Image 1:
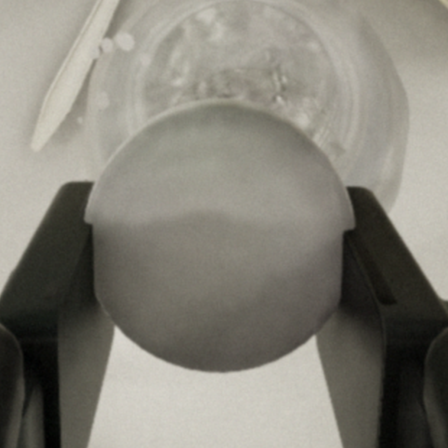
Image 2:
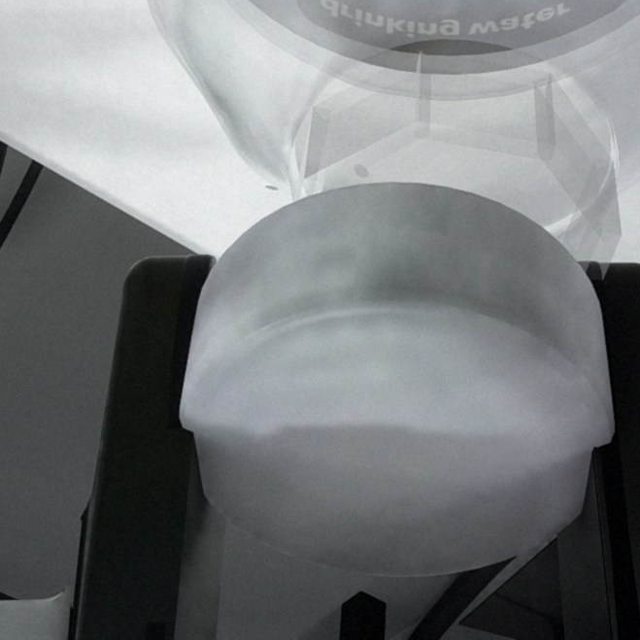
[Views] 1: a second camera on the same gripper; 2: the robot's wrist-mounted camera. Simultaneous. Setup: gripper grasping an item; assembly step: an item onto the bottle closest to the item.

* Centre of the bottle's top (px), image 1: (250, 170)
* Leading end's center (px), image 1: (220, 217)
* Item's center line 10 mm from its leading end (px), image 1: (219, 238)
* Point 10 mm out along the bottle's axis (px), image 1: (252, 184)
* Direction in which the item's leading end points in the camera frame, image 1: [0.00, -0.09, 1.00]
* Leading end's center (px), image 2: (397, 329)
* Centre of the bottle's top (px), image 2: (451, 256)
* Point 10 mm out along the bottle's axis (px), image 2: (450, 357)
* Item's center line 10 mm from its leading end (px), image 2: (394, 433)
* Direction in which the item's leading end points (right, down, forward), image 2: [0.06, -0.69, 0.72]
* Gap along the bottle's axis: 2.0 mm
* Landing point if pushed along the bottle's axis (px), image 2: (398, 310)
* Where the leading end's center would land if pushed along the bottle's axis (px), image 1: (220, 214)
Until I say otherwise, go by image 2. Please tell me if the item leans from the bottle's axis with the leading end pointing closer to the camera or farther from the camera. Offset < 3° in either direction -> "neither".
neither
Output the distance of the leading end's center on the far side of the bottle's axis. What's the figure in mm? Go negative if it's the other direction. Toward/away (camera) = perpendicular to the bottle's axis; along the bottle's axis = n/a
5.6
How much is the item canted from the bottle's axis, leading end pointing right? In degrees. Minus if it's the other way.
-0.7
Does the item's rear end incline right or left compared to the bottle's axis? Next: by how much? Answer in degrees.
0.7° right
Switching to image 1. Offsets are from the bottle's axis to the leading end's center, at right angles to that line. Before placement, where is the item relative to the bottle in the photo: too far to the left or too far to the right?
It's too far to the left.
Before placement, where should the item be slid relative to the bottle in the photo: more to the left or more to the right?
It should be slid more to the right.
